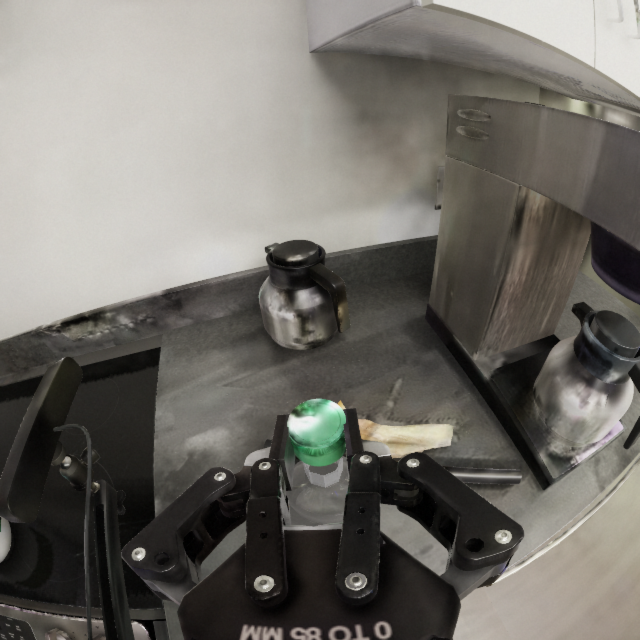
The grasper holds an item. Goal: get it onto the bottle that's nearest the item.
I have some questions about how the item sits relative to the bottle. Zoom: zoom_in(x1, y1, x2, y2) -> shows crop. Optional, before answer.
zoom_in(250, 390, 380, 520)
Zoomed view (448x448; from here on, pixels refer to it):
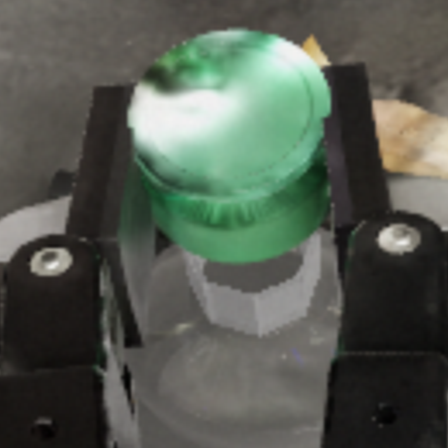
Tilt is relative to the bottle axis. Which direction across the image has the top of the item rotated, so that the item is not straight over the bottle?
Left
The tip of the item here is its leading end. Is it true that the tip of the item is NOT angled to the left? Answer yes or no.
yes
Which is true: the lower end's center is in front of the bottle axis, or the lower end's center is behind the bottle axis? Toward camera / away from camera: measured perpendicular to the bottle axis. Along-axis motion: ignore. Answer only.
In front
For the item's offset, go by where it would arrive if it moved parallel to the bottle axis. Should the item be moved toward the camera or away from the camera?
away from the camera
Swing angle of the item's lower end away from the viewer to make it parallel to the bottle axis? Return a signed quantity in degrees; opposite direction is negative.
1
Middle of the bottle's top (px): (250, 240)
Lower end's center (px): (242, 179)
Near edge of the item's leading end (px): (251, 264)
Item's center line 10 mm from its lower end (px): (234, 145)
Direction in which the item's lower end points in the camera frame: [0.11, 0.79, 0.60]
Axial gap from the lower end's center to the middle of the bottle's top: 32.8 mm
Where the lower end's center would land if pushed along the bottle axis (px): (252, 269)
